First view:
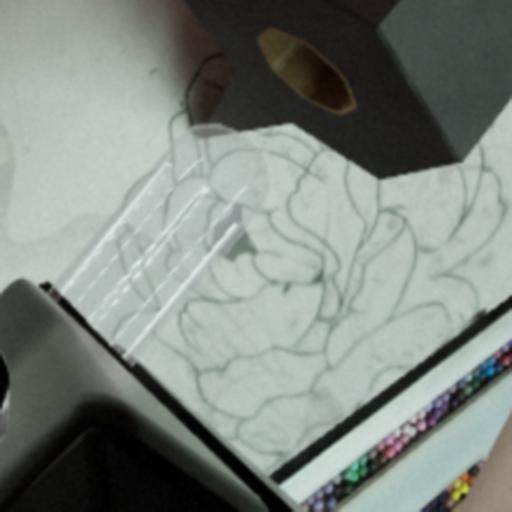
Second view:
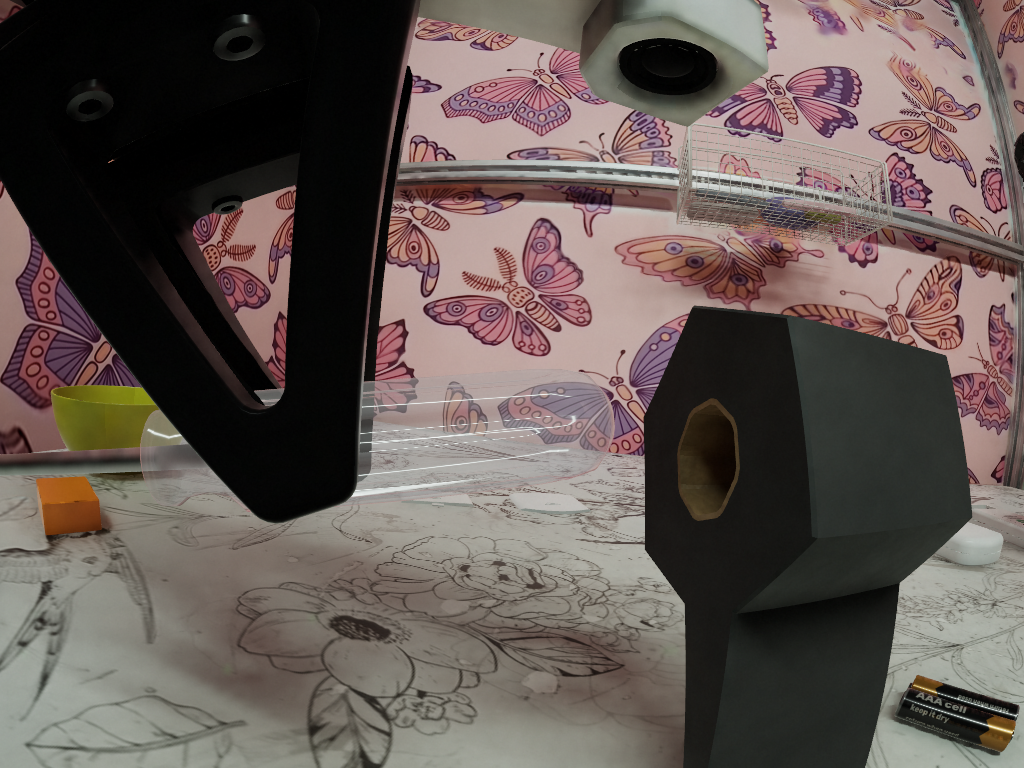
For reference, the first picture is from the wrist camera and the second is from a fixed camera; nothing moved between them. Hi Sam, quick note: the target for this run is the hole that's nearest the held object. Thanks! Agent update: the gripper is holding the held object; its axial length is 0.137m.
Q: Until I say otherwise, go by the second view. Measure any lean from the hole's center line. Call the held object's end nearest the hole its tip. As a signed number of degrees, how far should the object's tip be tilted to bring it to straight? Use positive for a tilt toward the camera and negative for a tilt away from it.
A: +5°
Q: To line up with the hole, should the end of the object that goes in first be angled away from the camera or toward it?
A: toward
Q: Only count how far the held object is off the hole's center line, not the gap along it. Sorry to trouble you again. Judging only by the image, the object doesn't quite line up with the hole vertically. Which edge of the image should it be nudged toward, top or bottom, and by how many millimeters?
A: Bottom, 6 mm
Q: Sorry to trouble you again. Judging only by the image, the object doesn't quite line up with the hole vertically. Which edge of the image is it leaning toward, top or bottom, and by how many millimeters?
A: Top, 6 mm
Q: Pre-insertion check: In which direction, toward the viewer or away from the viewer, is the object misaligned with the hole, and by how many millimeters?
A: Away from the viewer, 2 mm
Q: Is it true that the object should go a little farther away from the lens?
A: No
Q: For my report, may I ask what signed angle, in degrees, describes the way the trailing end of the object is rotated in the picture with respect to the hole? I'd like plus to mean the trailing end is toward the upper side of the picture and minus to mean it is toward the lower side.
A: -11°
